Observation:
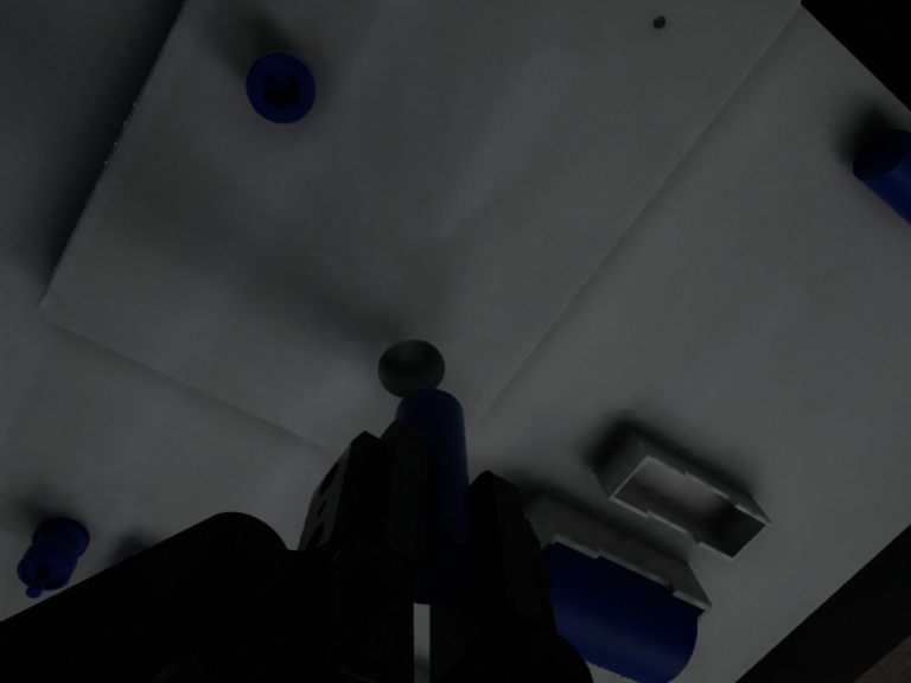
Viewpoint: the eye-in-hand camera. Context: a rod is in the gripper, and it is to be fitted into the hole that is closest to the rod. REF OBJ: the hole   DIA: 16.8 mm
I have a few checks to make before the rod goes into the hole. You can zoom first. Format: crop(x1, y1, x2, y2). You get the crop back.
crop(270, 300, 610, 640)
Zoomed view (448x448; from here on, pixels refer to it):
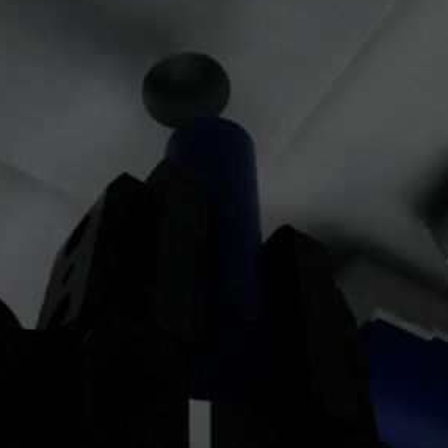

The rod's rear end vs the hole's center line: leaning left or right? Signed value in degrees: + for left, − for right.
6

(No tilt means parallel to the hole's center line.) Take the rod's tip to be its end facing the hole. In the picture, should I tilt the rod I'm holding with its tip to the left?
Yes

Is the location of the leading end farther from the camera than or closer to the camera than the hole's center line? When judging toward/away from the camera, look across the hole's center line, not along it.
Farther

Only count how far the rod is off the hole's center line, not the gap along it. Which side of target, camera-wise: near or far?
Far.

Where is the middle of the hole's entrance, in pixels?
[186, 91]

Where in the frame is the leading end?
[210, 153]

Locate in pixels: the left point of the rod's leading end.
[165, 159]

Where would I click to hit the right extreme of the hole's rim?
[229, 84]

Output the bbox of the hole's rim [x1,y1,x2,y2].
[141, 52, 229, 129]

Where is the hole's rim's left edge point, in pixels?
[142, 99]

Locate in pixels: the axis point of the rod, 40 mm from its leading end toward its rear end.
[209, 309]

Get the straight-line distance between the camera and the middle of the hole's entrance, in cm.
17.8 cm

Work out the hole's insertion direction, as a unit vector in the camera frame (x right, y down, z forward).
[-0.13, -0.45, 0.88]

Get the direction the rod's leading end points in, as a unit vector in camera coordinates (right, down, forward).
[-0.03, -0.45, 0.89]

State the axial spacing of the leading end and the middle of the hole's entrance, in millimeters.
16.4 mm

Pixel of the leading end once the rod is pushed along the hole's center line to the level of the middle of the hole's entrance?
[201, 107]

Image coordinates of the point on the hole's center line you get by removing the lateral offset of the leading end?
[193, 136]

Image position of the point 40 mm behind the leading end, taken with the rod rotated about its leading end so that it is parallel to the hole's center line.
[238, 309]
